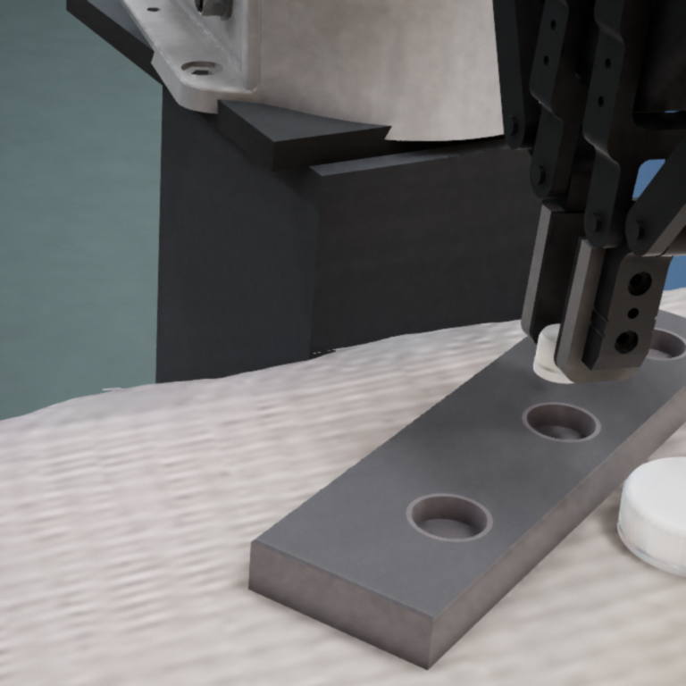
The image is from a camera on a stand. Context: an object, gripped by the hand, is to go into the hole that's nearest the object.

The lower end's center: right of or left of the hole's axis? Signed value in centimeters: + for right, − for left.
-0.22

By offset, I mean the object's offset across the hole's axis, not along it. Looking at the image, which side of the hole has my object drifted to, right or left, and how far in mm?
Left, 2.2 mm

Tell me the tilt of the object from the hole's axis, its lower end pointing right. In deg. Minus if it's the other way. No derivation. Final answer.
+1

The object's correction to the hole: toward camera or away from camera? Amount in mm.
Away from camera, 1.8 mm.

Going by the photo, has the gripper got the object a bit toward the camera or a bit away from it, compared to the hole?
A bit toward the camera, 1.8 mm.
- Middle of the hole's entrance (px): [561, 421]
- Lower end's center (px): [560, 370]
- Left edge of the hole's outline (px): [526, 416]
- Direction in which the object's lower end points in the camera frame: [-0.06, 0.89, 0.46]
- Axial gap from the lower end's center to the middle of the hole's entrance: 1.59 cm
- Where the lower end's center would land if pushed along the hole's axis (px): [552, 423]
